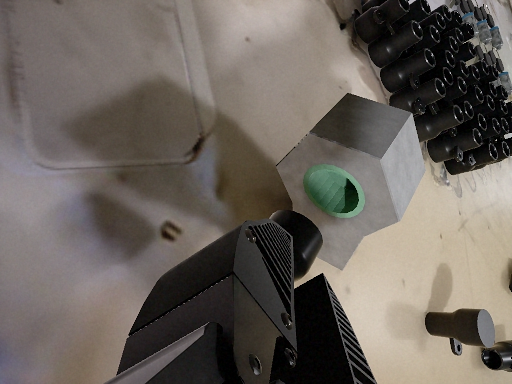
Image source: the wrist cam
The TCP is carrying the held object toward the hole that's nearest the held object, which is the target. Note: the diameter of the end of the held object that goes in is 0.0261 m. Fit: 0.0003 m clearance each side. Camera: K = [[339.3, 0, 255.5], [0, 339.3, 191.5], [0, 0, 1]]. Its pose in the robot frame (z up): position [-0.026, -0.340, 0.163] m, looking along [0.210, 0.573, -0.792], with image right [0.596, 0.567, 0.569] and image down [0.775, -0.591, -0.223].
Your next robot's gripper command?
Tilt the held object's back end 3° to the left and 3° further from the camera, pivoting on its leading end. Shift the held object 3 mm to the right and 2 mm nearer to the camera. Then push it straight in.
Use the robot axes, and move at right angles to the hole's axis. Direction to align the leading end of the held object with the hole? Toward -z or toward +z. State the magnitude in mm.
3 mm +z
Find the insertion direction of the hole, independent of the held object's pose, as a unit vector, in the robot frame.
[0.00, 1.00, 0.00]
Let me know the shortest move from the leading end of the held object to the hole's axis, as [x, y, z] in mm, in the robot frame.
[1.2, 0.0, 3.2]
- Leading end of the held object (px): (295, 232)
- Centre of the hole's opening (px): (332, 192)
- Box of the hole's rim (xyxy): [308, 169, 359, 213]
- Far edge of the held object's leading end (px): (285, 246)
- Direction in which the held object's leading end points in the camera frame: [0.50, -0.59, 0.63]
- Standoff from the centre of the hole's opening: 31 mm
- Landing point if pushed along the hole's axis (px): (326, 191)
